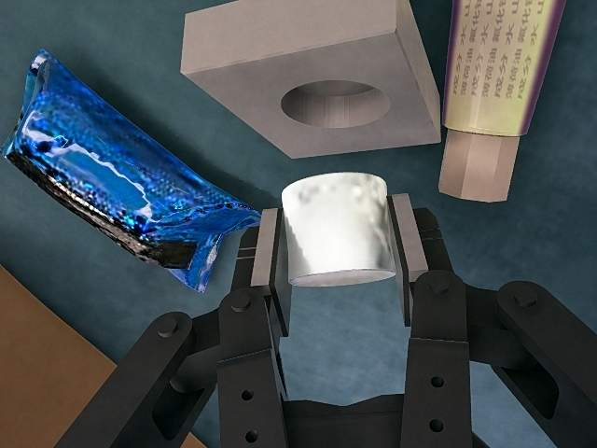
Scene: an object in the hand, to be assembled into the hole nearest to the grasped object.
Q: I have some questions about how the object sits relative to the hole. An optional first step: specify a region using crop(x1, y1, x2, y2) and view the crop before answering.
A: crop(150, 60, 480, 390)
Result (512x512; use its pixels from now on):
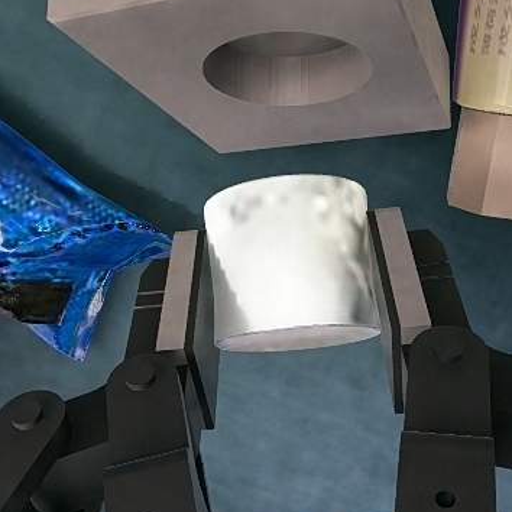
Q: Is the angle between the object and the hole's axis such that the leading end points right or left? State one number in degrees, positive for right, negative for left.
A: -6
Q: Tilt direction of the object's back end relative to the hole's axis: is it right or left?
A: right
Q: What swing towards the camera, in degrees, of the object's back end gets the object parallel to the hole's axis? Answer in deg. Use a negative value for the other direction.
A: -2
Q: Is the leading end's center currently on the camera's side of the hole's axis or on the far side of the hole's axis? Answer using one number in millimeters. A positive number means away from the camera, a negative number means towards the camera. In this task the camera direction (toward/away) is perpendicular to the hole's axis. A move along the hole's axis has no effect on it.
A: 6
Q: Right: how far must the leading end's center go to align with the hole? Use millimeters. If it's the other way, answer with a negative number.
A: 0
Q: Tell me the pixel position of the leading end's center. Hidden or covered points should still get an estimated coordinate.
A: x=284, y=201
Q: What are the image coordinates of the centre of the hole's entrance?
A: x=286, y=72
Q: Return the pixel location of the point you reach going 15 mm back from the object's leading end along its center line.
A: x=290, y=270
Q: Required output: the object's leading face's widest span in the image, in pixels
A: 162
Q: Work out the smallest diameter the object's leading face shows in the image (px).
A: 50
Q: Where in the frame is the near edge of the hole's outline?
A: x=287, y=31
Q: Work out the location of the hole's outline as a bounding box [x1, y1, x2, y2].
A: [202, 32, 372, 105]
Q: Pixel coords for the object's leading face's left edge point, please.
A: x=203, y=209
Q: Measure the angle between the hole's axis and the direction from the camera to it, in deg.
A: 65
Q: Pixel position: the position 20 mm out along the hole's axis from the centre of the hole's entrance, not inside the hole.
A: x=284, y=162
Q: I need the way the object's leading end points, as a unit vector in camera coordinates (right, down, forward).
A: [-0.07, -0.97, 0.24]
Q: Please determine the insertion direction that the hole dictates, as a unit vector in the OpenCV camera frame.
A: [0.03, -0.98, 0.20]
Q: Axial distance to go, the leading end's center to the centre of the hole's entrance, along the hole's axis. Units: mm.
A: 27 mm
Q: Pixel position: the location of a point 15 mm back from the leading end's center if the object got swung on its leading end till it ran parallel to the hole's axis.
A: x=282, y=270
